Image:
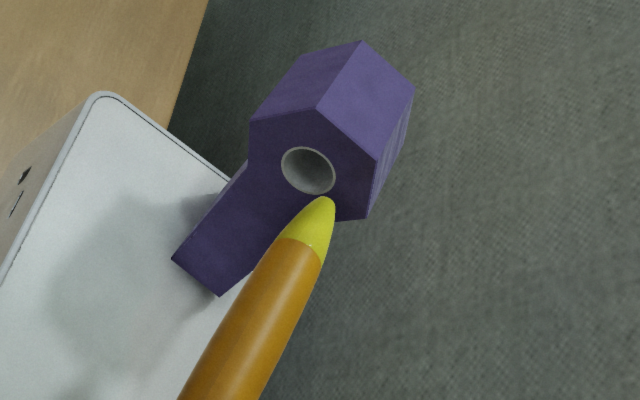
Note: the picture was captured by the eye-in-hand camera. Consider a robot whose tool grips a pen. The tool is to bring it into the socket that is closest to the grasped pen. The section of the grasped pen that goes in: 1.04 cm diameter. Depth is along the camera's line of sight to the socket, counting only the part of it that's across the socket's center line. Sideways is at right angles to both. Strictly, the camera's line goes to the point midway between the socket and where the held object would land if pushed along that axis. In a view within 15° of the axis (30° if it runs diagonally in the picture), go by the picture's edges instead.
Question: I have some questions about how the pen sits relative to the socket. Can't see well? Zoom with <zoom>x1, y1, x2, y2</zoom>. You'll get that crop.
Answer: <zoom>200, 100, 470, 370</zoom>
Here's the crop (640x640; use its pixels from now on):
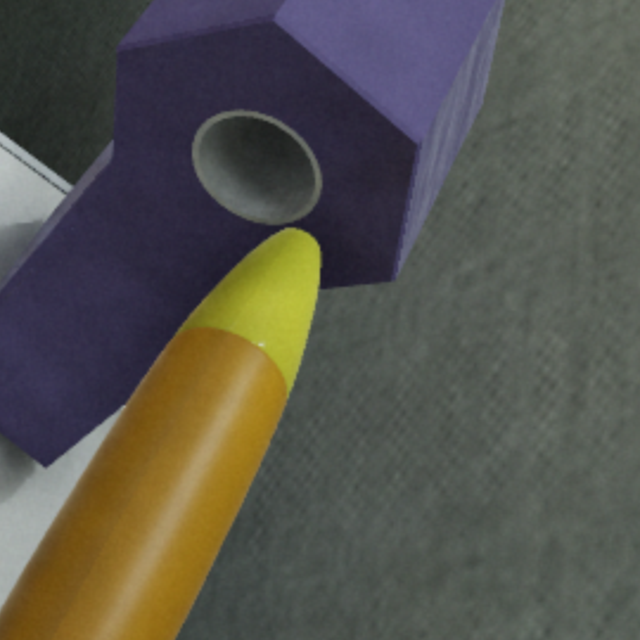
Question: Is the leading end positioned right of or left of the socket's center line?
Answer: right
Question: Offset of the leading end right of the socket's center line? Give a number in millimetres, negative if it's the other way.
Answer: 7
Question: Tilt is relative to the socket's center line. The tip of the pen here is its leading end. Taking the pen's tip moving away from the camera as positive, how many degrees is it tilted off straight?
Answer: -5°
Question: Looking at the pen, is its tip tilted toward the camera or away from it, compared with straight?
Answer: toward
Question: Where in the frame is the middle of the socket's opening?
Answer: (256, 168)
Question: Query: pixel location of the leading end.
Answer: (299, 244)
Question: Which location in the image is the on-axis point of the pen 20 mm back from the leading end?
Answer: (208, 409)
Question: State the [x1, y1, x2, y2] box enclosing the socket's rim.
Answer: [198, 115, 314, 219]
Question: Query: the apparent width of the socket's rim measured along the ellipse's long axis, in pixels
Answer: 125
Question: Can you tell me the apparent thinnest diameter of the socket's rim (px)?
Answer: 92
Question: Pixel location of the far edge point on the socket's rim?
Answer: (233, 207)
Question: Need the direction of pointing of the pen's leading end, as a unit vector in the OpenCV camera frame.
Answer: [0.37, -0.66, 0.65]
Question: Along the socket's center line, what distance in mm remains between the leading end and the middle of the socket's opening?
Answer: 6 mm
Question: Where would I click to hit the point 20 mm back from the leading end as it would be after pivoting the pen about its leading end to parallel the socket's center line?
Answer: (213, 395)
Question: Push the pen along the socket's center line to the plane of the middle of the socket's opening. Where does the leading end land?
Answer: (322, 203)
